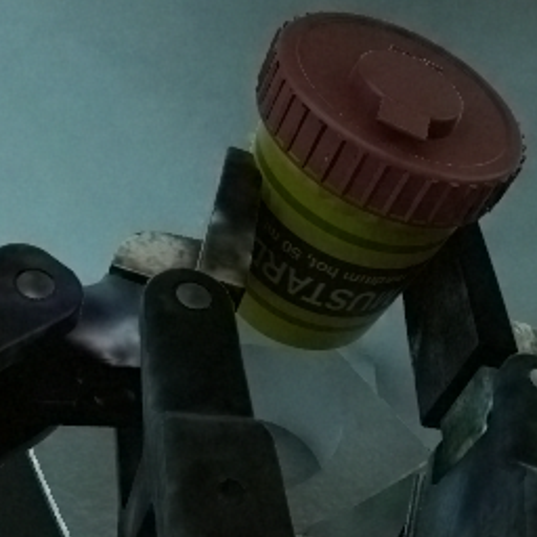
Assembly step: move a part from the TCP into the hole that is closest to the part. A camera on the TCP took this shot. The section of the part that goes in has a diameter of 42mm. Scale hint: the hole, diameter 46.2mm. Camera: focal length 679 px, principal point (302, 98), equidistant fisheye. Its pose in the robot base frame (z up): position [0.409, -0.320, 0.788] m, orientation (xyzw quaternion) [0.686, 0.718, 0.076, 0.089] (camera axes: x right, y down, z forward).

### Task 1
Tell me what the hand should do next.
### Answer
Tilt the part's tail end 15.1° to the left and 4.9° further from the camera, pivoting on its leading end. Move the part 7.9 mm to the left and 11.0 mm nearer to the camera. Then guide it straight in.
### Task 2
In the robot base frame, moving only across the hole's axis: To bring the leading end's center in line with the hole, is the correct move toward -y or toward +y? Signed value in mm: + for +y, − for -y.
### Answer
-8.0
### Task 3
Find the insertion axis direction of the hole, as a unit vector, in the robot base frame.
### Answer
[0.97, -0.07, -0.25]
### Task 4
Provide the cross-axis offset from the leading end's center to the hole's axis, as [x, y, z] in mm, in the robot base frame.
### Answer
[2.2, -8.0, 10.7]
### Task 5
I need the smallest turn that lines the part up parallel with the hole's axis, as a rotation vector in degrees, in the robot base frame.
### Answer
[3, -5, 15]
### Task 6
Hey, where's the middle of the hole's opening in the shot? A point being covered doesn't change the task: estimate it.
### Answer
(248, 413)
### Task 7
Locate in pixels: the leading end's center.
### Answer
(297, 281)
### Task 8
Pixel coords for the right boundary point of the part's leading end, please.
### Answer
(376, 303)
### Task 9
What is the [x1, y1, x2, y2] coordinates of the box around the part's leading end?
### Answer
[214, 218, 375, 353]
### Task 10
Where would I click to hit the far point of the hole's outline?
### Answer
(257, 344)
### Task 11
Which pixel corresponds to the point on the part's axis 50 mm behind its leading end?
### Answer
(396, 104)
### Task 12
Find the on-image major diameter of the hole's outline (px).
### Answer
190 px
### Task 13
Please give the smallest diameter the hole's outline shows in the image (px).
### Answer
149 px
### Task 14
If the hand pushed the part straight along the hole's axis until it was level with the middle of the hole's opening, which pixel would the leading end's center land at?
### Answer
(283, 382)
